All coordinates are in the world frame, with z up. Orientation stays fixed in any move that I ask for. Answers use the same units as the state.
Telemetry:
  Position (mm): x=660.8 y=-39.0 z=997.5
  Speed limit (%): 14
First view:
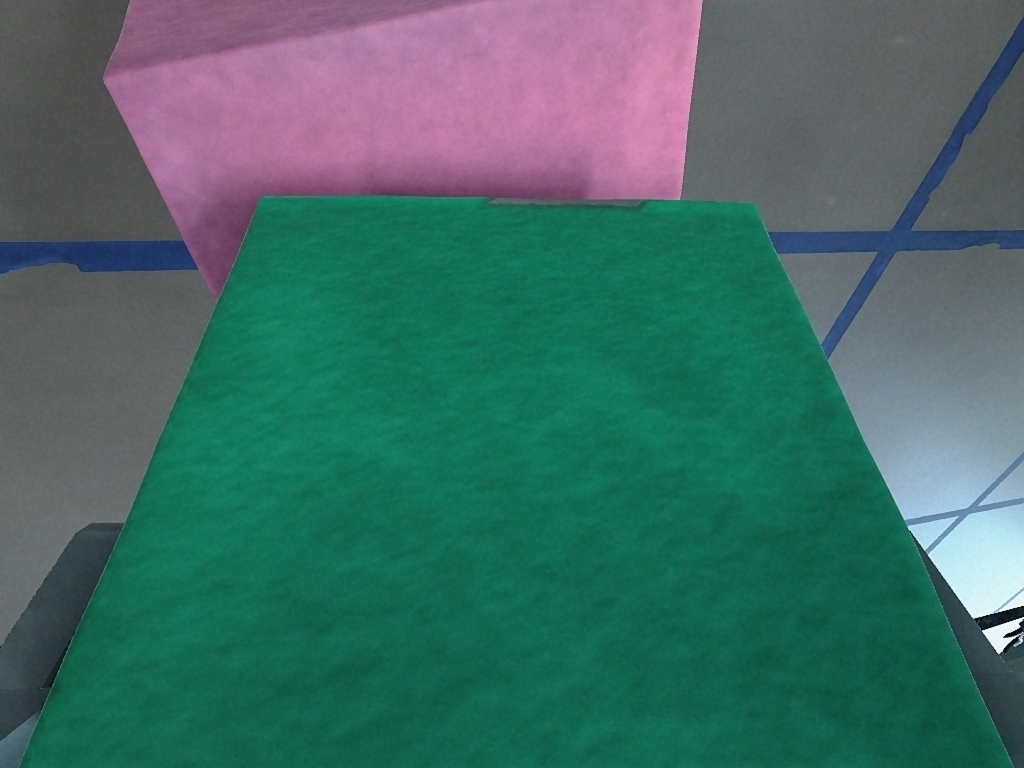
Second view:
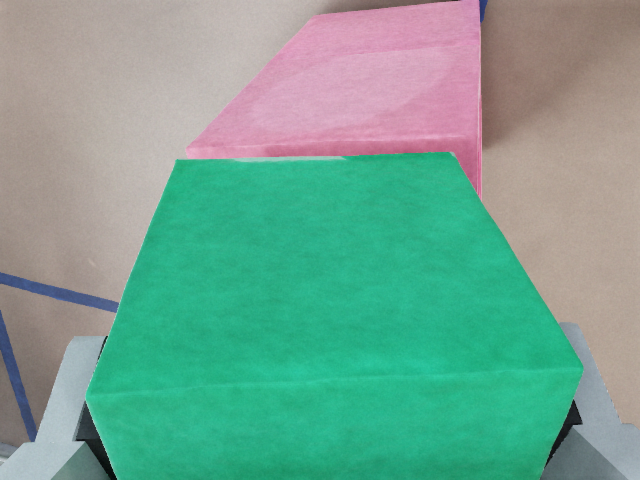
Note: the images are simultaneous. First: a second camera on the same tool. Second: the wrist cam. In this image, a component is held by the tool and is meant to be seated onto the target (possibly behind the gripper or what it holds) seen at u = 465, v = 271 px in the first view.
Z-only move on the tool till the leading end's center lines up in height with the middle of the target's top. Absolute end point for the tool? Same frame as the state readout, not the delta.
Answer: x=660.8 y=-39.0 z=983.8
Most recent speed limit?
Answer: 14%
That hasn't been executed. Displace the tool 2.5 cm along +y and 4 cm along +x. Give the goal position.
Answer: x=700.8 y=-14.0 z=997.5
